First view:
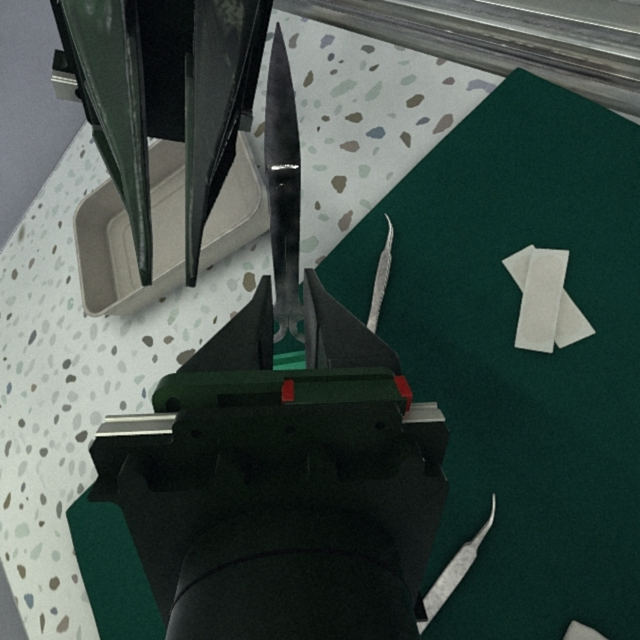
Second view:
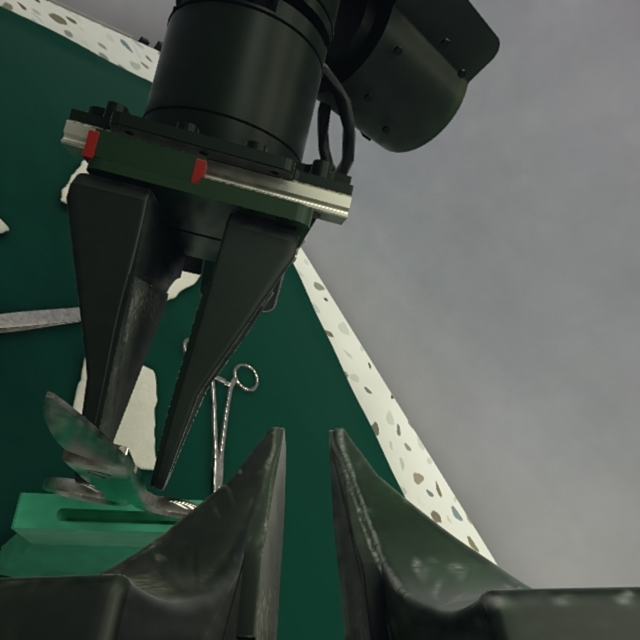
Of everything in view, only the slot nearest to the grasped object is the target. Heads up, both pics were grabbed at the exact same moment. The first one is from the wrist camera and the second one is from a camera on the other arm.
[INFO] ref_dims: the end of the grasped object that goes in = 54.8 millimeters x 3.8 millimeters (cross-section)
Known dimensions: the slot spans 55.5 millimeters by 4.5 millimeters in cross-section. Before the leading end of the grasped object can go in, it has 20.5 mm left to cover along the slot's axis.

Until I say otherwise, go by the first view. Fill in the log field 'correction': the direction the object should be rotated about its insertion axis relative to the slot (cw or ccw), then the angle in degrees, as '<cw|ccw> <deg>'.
ccw 8.3
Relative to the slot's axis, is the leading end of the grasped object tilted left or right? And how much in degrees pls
0.7 deg left
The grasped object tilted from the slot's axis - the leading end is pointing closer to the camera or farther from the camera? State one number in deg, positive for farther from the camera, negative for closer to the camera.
-6.2
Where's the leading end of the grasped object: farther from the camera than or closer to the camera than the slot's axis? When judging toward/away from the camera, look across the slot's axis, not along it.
Closer
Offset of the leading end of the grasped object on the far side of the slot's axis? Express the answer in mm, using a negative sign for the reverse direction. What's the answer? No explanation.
-1
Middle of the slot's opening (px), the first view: (290, 360)
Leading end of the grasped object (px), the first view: (289, 343)
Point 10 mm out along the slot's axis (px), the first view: (289, 351)
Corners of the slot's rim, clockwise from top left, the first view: (242, 364), (334, 349), (336, 356), (243, 371)
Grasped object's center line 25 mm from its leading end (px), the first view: (287, 312)
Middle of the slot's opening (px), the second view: (136, 517)
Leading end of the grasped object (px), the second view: (135, 504)
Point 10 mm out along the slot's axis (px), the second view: (135, 512)
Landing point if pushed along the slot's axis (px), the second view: (137, 515)
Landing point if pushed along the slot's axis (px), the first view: (290, 361)
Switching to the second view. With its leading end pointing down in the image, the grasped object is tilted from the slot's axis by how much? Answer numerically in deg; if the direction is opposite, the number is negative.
-6.1
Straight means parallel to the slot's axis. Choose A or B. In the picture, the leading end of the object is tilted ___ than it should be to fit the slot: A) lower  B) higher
B
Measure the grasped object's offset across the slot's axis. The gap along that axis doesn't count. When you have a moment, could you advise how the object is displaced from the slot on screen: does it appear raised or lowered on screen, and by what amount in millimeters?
Raised, 1 mm
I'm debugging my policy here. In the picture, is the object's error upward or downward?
Upward
